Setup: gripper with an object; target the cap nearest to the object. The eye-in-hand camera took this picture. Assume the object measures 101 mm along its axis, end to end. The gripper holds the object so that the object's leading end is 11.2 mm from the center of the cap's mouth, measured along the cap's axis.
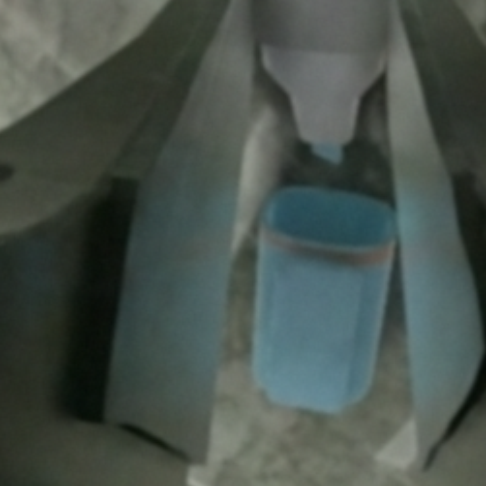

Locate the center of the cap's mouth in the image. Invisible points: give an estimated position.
(329, 218)

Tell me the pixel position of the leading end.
(332, 159)

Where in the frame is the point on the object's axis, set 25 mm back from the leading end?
(329, 39)

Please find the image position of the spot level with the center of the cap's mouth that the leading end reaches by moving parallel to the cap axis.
(327, 209)

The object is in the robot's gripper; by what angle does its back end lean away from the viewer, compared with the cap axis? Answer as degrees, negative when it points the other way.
-5

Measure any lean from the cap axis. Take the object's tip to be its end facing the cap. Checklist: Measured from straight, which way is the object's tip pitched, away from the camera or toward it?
The tip is pitched 5° away from the camera.

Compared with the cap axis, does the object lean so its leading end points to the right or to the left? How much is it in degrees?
Right, 5°

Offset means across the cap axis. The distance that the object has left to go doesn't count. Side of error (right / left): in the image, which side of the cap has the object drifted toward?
Left

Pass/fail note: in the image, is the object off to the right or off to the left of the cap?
Off to the left

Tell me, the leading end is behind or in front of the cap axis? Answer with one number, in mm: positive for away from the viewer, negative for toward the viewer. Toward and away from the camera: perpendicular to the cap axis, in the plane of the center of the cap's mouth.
2

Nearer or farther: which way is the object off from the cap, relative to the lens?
Farther

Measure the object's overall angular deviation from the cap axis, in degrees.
7°
